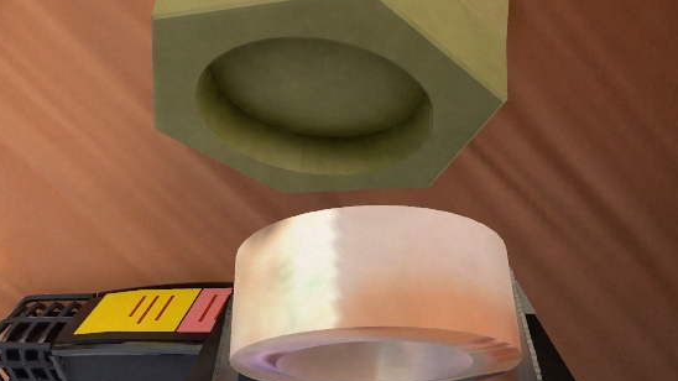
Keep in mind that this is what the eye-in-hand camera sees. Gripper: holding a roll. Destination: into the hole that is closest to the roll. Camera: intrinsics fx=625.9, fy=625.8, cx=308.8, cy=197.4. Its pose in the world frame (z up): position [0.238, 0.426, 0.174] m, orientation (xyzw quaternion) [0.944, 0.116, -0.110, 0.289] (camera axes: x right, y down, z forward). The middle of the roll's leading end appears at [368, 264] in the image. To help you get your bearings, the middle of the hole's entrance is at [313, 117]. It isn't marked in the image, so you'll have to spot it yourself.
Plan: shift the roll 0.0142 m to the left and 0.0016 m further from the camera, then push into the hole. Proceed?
No. Tilt the roll's tail end 6.5° to the left, pivoting on its leading end. Then make that move, and slide it straight in.

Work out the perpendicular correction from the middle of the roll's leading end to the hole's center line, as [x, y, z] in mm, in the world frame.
[-14.0, -2.7, 1.8]

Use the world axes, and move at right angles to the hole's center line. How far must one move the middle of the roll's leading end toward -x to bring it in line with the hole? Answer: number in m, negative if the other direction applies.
0.0140

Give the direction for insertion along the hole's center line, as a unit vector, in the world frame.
[-0.20, 0.49, -0.85]
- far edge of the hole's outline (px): [312, 173]
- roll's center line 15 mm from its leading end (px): [372, 344]
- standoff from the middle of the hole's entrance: 0.0323 m
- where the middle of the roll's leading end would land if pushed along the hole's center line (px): [380, 120]
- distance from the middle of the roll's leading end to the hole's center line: 0.0143 m
